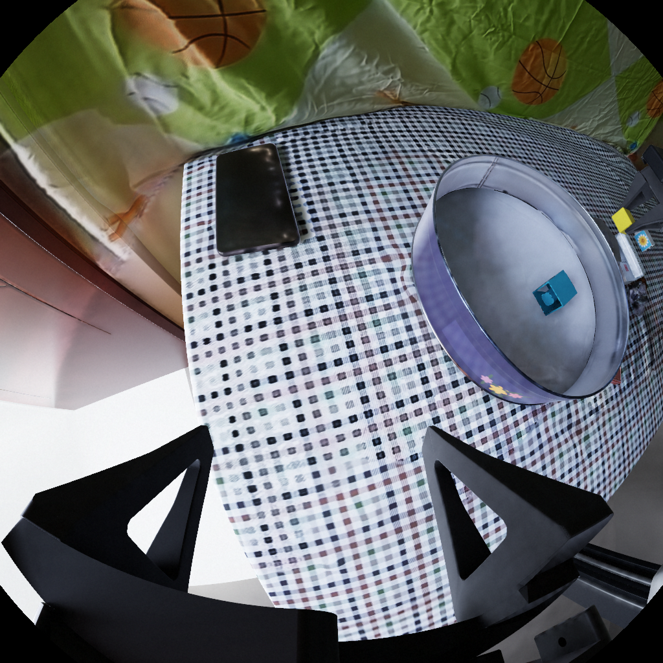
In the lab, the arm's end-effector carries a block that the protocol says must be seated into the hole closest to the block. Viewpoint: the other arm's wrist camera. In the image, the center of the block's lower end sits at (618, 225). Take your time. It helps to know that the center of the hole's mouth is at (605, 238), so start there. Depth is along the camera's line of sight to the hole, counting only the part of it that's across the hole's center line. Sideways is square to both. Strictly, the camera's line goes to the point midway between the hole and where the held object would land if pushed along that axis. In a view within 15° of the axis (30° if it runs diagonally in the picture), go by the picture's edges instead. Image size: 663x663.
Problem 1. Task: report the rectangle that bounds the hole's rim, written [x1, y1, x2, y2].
[596, 229, 614, 247]

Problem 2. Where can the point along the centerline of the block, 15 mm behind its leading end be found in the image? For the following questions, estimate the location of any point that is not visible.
(625, 220)

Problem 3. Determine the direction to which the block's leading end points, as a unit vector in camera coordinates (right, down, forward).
[-0.10, 0.29, 0.95]

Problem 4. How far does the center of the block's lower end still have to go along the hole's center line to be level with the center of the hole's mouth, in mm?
32.7 mm

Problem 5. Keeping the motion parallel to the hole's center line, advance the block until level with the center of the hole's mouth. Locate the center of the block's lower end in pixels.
(604, 236)

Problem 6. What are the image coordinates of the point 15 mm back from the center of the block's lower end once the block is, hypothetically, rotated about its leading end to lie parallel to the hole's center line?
(625, 220)

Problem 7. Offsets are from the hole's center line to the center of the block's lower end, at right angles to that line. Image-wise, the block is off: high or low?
High

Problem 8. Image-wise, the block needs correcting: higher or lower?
Lower

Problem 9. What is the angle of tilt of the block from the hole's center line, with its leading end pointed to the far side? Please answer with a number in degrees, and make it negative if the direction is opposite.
-4

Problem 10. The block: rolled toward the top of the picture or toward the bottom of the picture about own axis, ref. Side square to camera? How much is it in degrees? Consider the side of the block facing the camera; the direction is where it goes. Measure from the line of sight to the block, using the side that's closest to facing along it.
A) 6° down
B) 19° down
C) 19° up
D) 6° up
C

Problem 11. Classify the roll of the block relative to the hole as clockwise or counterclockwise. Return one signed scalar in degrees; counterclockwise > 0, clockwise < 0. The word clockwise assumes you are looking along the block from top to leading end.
0

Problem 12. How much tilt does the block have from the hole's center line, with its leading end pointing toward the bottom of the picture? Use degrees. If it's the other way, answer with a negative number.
-1
